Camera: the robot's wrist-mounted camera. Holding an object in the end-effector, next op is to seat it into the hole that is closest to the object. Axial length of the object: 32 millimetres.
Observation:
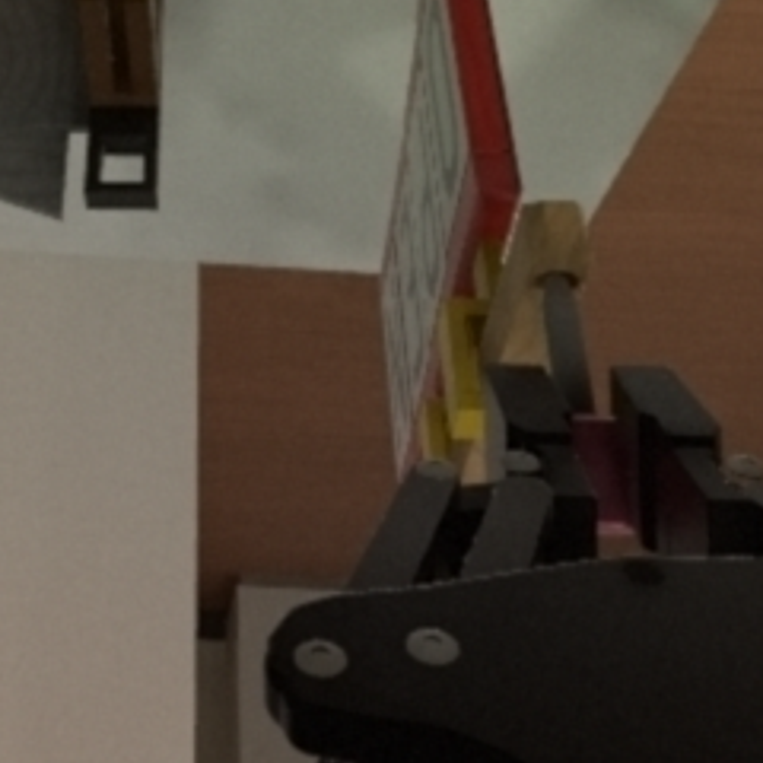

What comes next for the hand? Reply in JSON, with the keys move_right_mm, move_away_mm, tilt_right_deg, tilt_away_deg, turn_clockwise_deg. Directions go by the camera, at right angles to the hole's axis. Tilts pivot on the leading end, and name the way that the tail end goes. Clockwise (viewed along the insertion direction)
{"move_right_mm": -0.1, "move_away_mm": 3.6, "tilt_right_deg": 3, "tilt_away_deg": -12, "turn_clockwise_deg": 0}
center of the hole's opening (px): (556, 281)
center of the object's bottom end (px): (555, 275)
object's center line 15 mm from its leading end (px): (572, 389)
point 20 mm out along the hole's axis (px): (583, 425)
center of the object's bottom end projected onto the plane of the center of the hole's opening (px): (554, 270)
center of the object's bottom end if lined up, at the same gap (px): (557, 286)
